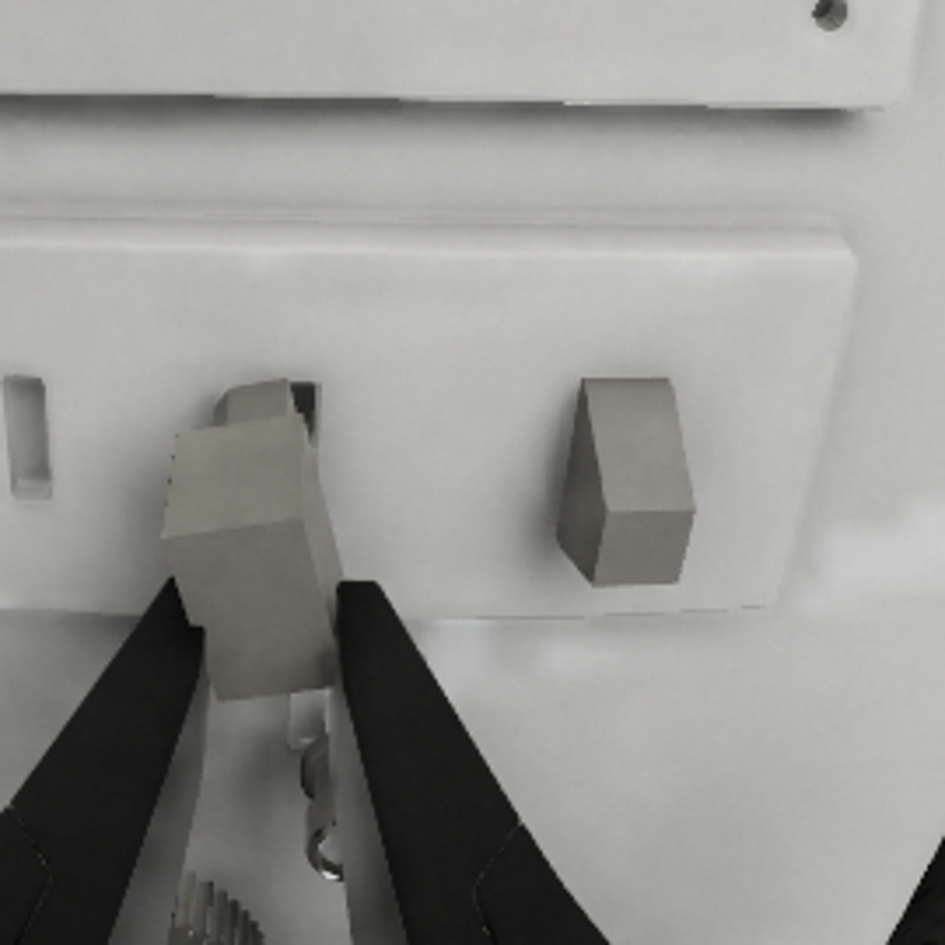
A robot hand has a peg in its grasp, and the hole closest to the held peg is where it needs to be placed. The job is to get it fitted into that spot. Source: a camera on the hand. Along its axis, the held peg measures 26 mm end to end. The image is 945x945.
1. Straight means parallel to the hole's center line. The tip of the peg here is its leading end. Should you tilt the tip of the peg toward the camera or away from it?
away

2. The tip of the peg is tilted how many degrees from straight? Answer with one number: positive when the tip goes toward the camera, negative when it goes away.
+2°

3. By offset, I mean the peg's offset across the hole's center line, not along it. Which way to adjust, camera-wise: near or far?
Far.

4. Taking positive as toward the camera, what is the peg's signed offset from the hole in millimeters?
+4 mm

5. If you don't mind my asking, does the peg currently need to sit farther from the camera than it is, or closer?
farther
